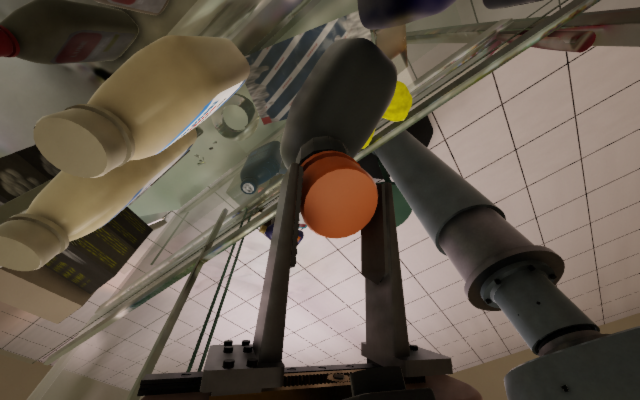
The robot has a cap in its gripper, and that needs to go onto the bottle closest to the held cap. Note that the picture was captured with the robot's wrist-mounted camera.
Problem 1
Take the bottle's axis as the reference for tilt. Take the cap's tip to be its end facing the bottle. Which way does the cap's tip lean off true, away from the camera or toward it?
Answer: Away

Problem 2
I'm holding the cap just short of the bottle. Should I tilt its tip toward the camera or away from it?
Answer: Toward the camera.

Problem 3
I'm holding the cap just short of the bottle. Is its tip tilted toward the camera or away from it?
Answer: Away from the camera.

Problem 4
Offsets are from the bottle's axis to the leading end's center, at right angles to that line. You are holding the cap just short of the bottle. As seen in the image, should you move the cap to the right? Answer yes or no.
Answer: No

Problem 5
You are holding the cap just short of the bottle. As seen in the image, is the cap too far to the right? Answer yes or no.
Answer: Yes

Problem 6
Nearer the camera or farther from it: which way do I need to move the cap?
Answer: Nearer the camera.

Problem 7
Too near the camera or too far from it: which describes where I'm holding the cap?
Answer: Too far from it.

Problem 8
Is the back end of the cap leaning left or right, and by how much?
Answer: Right, 11°
